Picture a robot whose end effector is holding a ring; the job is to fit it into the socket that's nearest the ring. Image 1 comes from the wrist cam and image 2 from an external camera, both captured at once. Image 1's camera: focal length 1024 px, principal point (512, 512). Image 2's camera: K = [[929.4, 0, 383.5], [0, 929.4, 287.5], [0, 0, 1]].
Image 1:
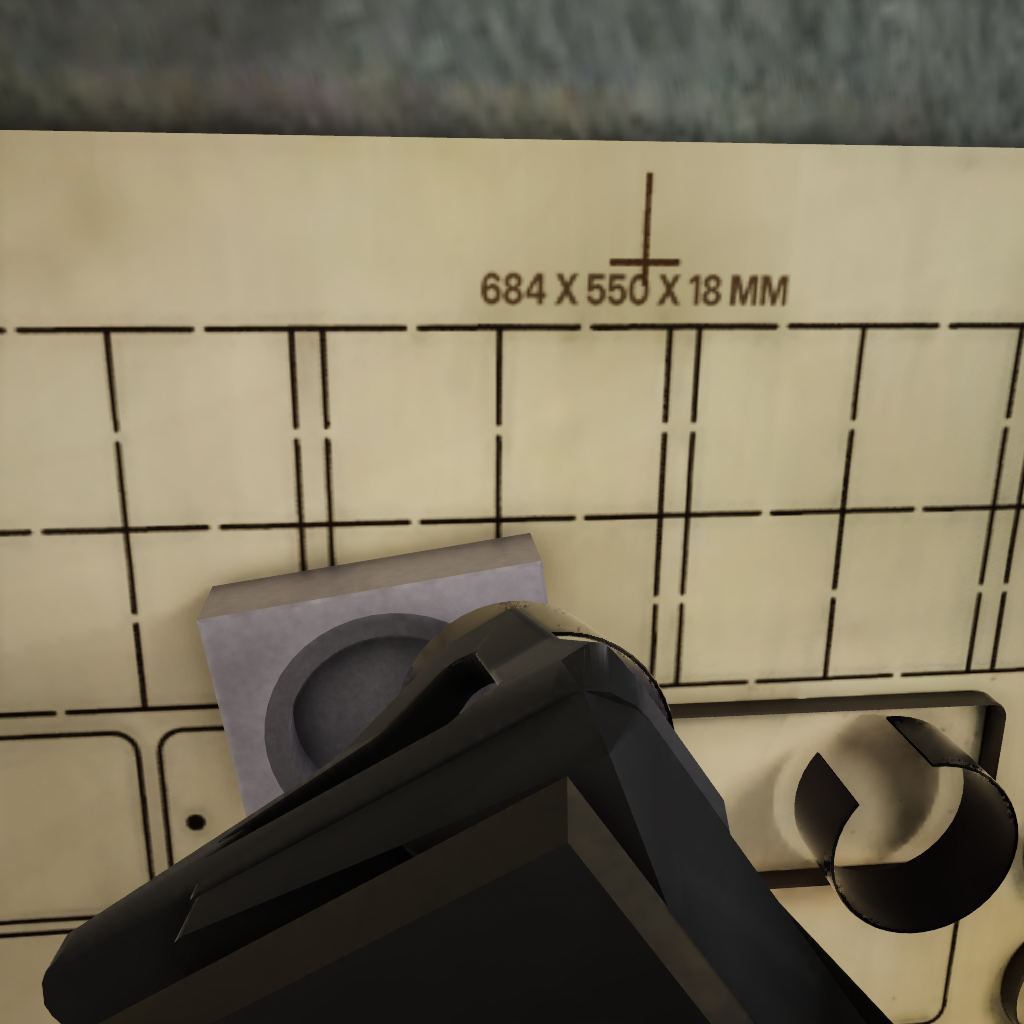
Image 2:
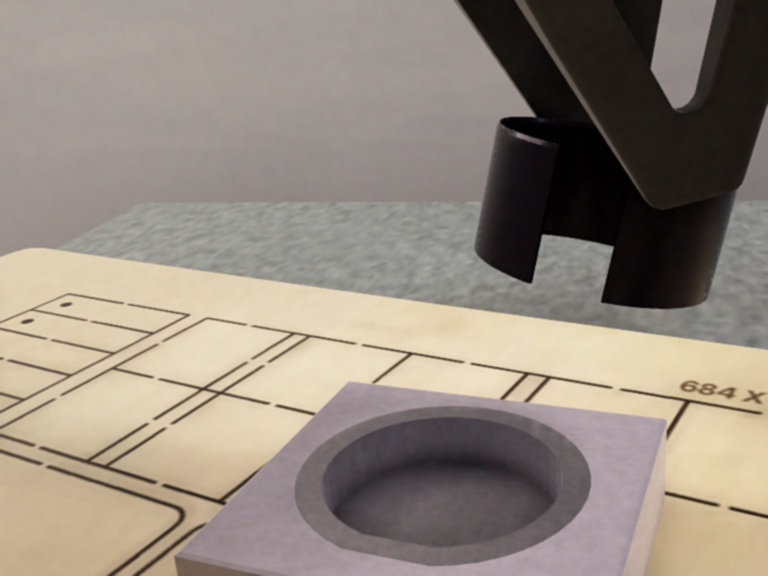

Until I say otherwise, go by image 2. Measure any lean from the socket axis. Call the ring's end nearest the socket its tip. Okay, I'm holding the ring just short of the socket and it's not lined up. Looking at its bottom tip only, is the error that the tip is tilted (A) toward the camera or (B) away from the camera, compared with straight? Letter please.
A
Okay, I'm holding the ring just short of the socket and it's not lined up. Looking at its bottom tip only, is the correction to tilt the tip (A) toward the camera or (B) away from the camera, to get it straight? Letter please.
B
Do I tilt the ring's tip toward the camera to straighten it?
No.
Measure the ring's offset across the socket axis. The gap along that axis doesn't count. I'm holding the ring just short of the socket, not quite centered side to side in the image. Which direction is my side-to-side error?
Rightward.
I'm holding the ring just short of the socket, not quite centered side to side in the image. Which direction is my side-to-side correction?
Leftward.
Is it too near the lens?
No
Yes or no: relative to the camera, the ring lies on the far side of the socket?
Yes
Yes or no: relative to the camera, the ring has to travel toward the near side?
Yes
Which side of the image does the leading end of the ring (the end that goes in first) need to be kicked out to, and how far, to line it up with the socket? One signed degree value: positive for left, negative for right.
-12.7°
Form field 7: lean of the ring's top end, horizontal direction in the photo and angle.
Right, 12.7°
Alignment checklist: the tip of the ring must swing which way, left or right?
right
